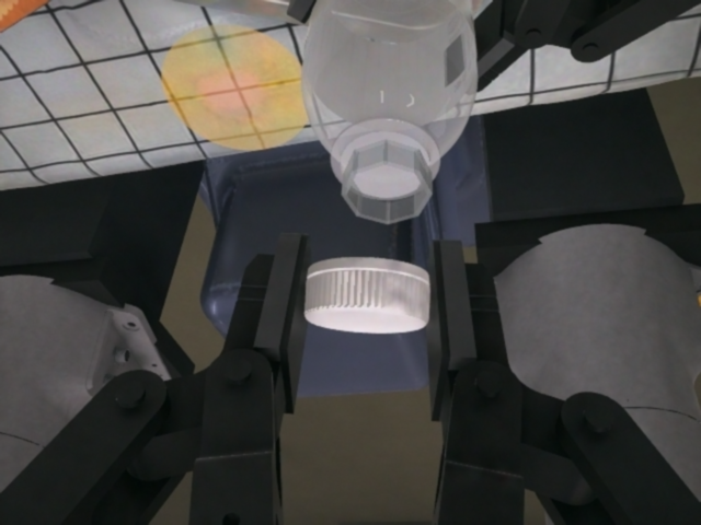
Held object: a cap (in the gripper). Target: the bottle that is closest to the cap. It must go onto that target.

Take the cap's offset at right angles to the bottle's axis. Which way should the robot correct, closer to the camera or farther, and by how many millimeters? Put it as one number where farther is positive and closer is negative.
+1.8 mm
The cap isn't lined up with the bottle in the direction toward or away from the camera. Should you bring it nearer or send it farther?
Farther
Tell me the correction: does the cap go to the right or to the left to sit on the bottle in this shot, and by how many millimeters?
To the right, 3.7 millimeters
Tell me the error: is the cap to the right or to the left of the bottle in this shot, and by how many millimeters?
To the left, 3.7 millimeters
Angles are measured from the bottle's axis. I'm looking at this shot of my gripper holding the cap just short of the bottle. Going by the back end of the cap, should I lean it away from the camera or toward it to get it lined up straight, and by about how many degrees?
Toward the camera, 22°
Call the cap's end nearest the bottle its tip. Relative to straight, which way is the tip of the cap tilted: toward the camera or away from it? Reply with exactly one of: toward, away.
toward
